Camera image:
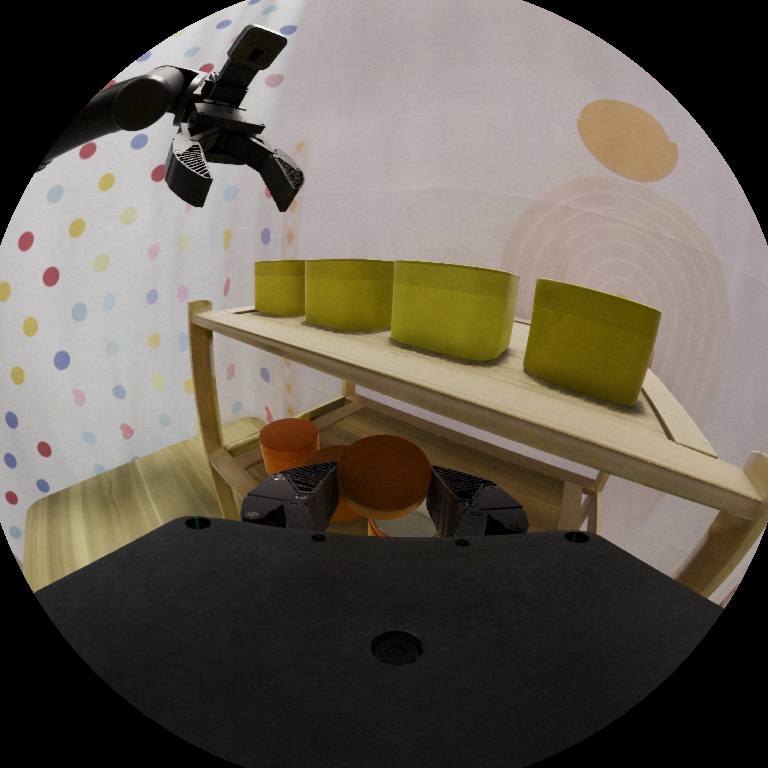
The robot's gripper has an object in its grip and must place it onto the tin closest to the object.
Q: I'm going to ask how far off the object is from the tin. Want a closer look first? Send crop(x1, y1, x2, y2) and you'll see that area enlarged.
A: crop(260, 410, 480, 630)
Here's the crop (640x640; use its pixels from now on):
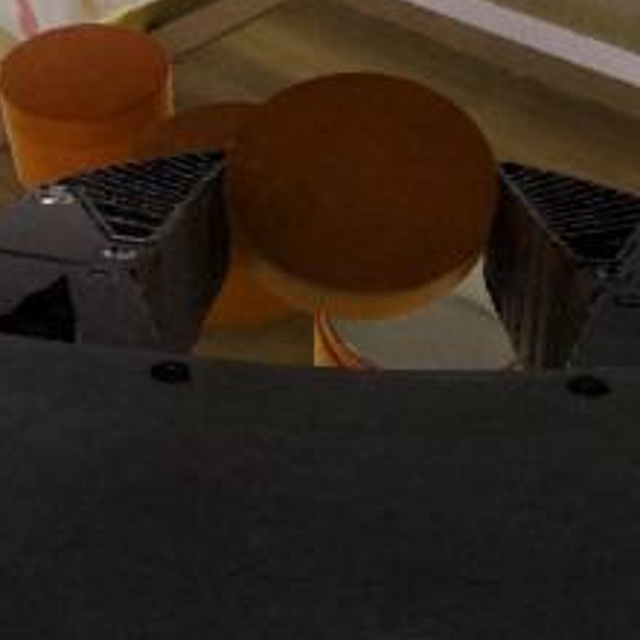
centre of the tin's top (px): [436, 292]
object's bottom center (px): [360, 203]
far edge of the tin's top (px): [441, 216]
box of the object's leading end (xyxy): [228, 104, 490, 322]
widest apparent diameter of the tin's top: 229 px
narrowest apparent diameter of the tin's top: 166 px
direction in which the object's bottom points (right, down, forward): [-0.03, 0.79, 0.61]
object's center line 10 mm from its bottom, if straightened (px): [363, 165]
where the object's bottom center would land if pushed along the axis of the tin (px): [353, 288]

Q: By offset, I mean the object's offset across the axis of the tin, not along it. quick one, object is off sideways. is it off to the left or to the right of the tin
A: to the left

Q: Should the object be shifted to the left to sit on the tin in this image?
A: No

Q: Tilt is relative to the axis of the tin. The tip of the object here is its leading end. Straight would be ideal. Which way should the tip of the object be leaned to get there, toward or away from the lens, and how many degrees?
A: Toward the lens, 15°

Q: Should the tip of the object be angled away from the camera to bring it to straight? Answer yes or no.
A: no
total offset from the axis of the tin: 17.9 mm
